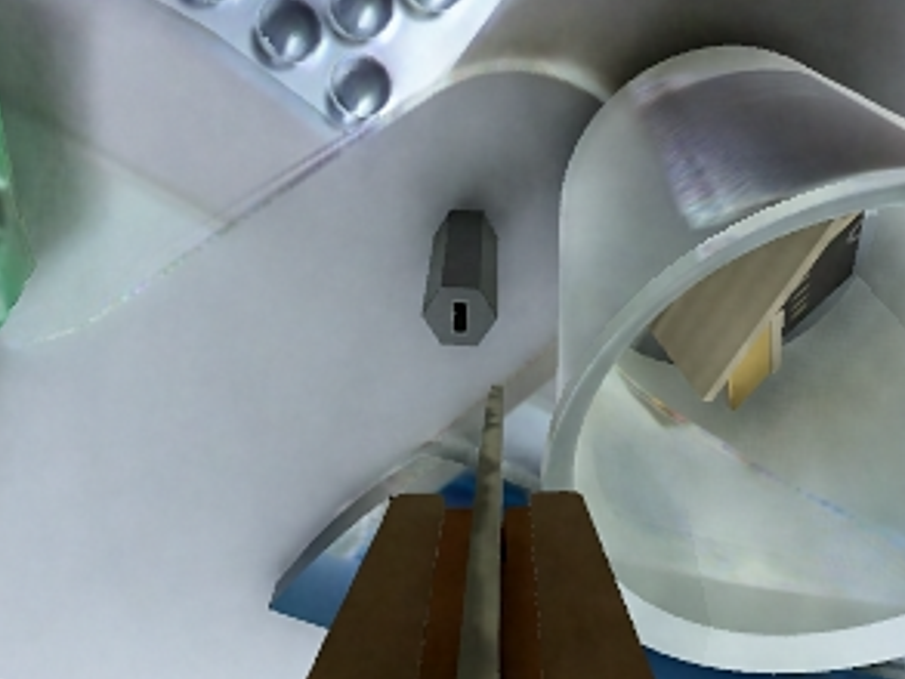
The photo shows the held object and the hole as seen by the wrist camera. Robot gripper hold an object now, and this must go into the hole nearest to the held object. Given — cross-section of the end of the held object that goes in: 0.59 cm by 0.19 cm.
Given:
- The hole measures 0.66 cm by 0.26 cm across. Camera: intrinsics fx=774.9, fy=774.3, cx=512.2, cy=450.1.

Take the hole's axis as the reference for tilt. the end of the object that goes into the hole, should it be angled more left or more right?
left
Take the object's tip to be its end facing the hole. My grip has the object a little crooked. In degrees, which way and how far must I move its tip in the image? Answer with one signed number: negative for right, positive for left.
1.5°
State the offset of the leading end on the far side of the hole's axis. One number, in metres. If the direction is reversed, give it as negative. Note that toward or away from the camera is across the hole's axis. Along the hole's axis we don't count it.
0.0014
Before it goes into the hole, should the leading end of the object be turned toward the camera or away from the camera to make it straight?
toward
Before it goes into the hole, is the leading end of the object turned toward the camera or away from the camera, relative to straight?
away
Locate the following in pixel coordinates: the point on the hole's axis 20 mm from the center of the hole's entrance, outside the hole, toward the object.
(455, 373)
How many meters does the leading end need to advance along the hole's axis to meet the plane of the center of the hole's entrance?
0.0215 m
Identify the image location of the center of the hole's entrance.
(459, 317)
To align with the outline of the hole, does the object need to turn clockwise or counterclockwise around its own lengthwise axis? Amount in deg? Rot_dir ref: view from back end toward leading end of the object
Hard to tell from this view: probably between 8.0° clockwise and 20.0° counterclockwise. A closer look or another angle would help.
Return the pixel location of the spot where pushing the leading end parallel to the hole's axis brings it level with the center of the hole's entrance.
(497, 325)
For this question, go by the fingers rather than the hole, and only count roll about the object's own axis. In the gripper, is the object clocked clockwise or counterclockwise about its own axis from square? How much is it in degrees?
Can't tell exactly from this view: probably between 19.0° clockwise and 9.0° counterclockwise. A closer look or another angle would help.
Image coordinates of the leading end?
(497, 387)
